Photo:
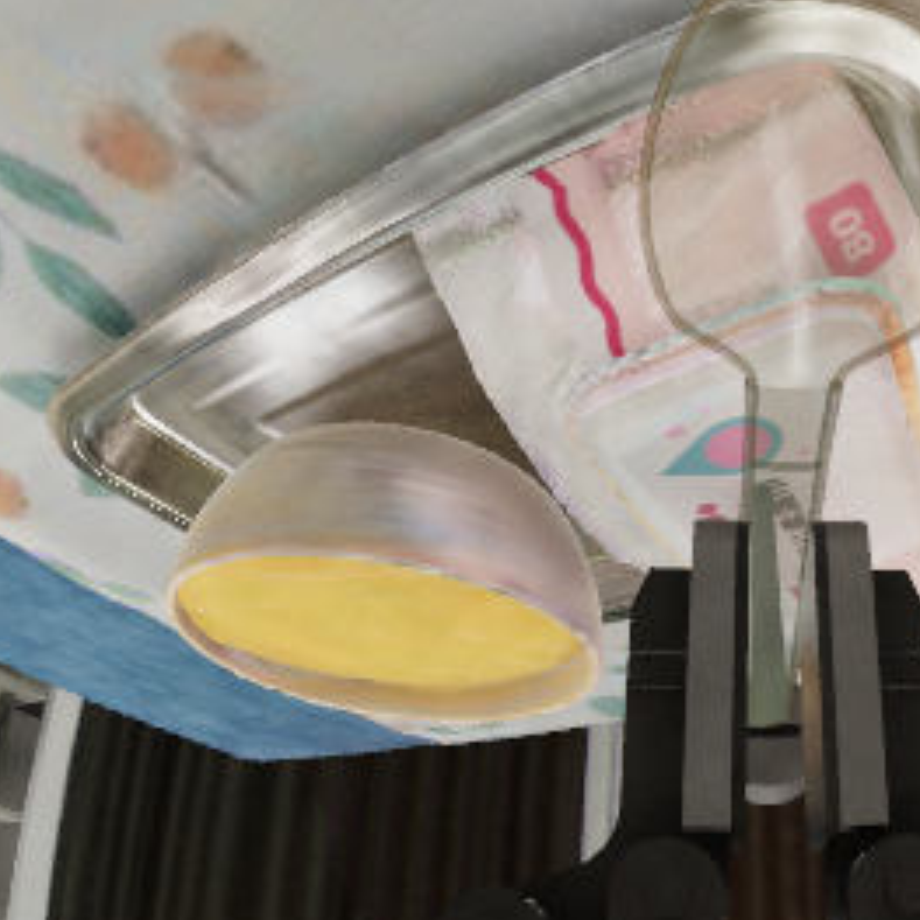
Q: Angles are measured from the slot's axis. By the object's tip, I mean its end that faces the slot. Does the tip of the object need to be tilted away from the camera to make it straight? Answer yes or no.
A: yes
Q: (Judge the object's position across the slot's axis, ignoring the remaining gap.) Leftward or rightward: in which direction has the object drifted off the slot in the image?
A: Leftward
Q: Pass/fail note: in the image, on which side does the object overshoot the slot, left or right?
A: Left
